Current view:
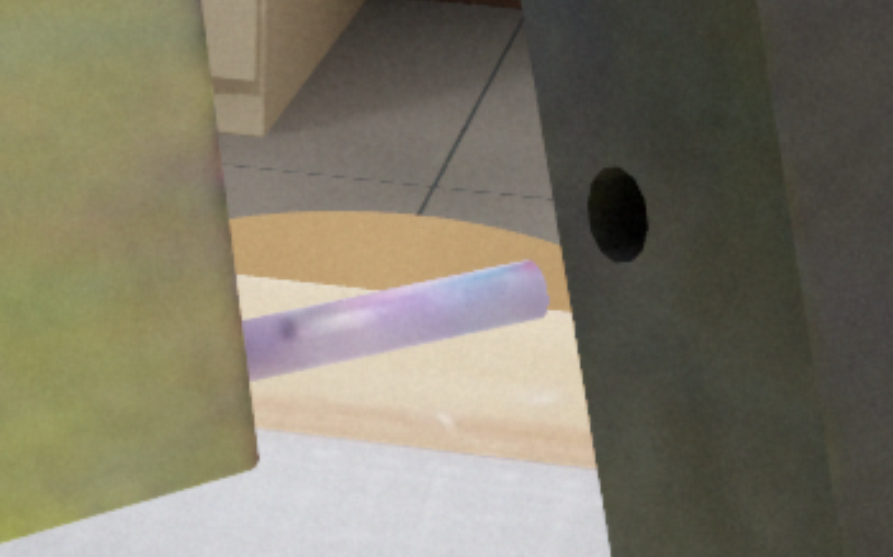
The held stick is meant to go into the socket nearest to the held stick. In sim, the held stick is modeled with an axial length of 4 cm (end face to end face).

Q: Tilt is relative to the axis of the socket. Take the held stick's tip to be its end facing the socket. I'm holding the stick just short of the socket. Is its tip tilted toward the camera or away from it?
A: Toward the camera.
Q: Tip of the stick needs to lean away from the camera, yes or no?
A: Yes
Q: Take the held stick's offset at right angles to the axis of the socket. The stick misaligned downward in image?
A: Yes
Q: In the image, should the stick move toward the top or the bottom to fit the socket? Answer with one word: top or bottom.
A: top
